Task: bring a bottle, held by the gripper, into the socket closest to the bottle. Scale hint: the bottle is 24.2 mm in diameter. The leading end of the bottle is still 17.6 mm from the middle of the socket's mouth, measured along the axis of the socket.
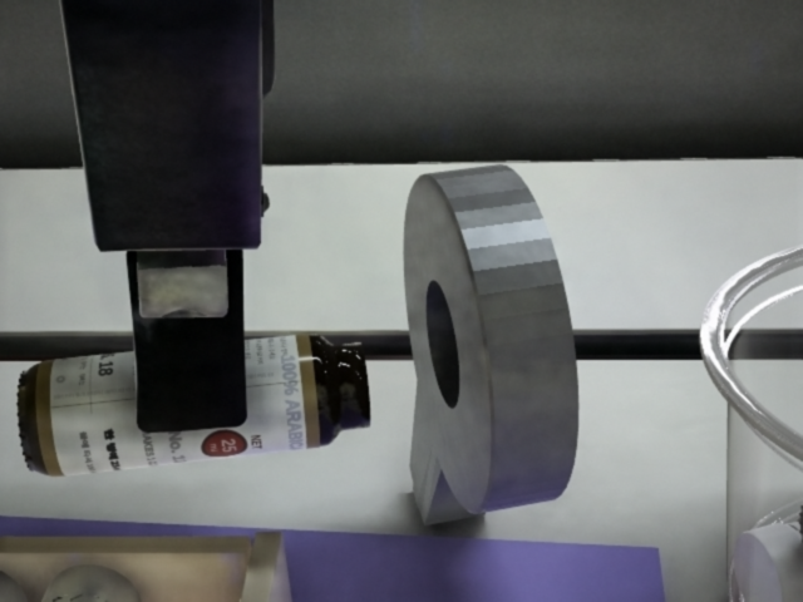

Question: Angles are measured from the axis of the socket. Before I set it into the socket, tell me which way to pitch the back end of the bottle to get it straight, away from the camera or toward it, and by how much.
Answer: Toward the camera by 3°

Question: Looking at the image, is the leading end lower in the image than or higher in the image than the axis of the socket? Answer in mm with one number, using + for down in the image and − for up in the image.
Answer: +6.0

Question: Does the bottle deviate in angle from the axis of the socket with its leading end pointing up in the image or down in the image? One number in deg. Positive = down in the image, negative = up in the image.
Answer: +3

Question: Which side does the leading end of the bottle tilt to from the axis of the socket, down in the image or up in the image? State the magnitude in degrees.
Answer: 3° down

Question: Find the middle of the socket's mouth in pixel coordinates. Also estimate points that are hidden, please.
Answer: (442, 344)

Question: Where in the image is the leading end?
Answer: (364, 384)

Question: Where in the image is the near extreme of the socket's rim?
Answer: (456, 341)

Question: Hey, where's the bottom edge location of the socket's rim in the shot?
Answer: (452, 408)

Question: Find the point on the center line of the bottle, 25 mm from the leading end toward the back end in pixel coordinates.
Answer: (247, 397)

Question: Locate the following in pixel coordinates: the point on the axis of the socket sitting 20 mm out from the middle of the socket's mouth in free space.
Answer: (350, 358)

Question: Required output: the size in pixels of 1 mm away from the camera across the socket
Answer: 1.0

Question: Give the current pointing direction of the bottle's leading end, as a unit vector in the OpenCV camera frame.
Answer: [0.99, -0.10, 0.12]

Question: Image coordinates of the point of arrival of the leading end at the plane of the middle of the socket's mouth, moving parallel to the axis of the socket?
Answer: (444, 372)
